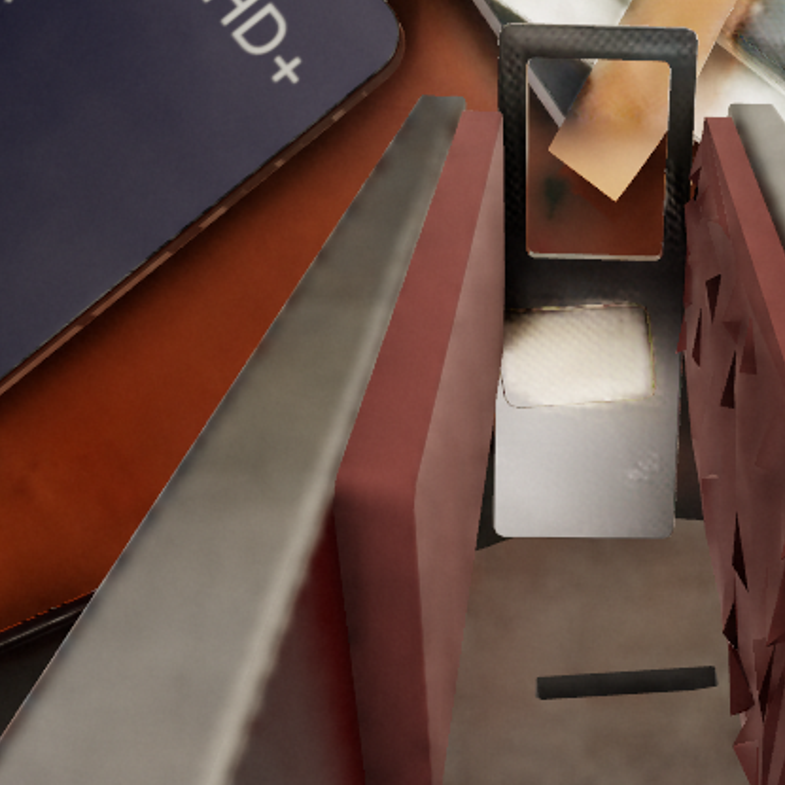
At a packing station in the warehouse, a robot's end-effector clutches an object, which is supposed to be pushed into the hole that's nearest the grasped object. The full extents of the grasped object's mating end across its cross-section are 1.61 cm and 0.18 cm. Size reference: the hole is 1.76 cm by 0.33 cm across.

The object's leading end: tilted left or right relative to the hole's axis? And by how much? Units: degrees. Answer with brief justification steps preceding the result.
Leading end at [583, 537]
30 mm back along its center line: [590, 207]
If it were straight, that would be at [550, 208]
The difference has a component of 39.2 px right
At about 12.1 px/mm, that's 39.2 / 12.1 = 3.2 mm
Its rear end leans asin(3.2 / 30) = 6° that way, so its leading end points left
Answer: Left, 6 deg

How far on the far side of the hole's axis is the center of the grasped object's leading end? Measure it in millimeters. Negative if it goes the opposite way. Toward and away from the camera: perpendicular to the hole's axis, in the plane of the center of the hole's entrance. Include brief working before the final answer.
Leading end at [583, 537], hole at [625, 682]
Gap along the axis ≈ 17.8 mm
Pushed straight in, it lands at [600, 709]
Its miss has a component of 24.5 px toward the camera
Scale that way ≈ 7.2 px/mm
Offset = 24.5 / 7.2 = 3.4 mm
Answer: -3.4

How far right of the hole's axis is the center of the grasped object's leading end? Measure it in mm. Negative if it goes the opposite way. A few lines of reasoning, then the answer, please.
Leading end at [583, 537], hole at [625, 682]
Gap along the axis ≈ 17.8 mm
Pushed straight in, it lands at [600, 709]
Its miss has a component of 28.2 px left
Scale that way ≈ 10.52 px/mm
Offset = 28.2 / 10.52 = 2.7 mm
Answer: -2.7

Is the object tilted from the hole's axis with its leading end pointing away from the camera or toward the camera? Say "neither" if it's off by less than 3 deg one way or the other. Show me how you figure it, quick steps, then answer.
If it were straight, the object would be seen about 60° from end-on
It's seen about 60° from end-on
Its rear end leans 60 - 60 = 0°
Answer: neither

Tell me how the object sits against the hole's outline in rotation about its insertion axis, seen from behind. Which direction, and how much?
Clockwise, 2 degrees

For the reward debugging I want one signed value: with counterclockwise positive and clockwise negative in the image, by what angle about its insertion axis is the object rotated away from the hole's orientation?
-2°

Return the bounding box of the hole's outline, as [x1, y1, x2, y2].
[534, 666, 717, 699]

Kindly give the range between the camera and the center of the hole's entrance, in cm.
10.2 cm

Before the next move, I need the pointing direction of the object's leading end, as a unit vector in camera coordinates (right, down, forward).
[-0.01, 0.98, 0.22]
